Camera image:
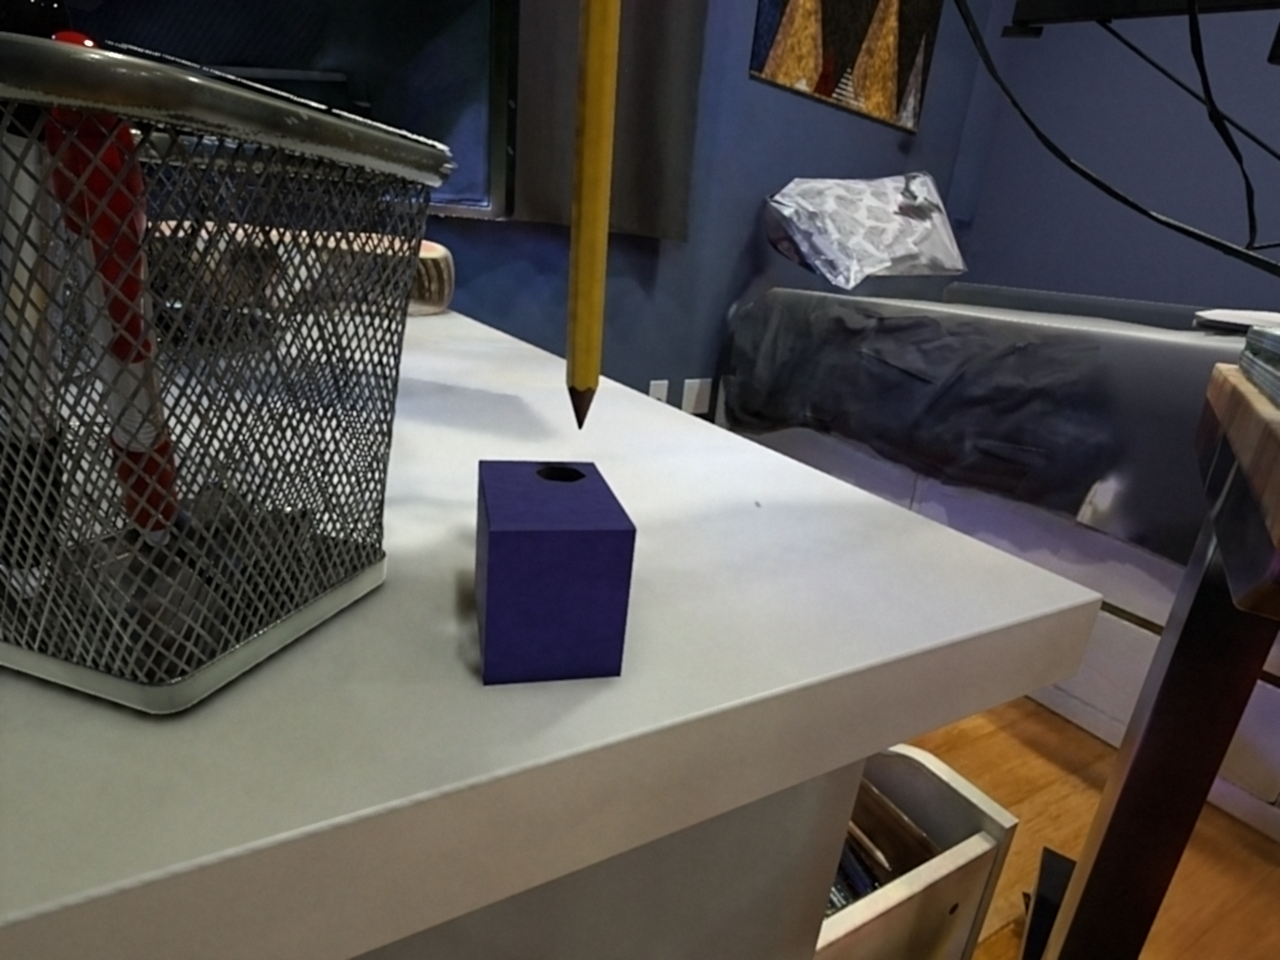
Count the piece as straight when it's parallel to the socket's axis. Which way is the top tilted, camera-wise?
Toward the camera.
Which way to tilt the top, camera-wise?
Away from the camera.
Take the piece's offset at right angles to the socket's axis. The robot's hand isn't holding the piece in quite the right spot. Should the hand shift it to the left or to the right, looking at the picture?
It should shift it to the left.
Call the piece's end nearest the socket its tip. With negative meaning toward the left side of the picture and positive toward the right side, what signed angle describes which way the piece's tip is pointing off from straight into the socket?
+2°
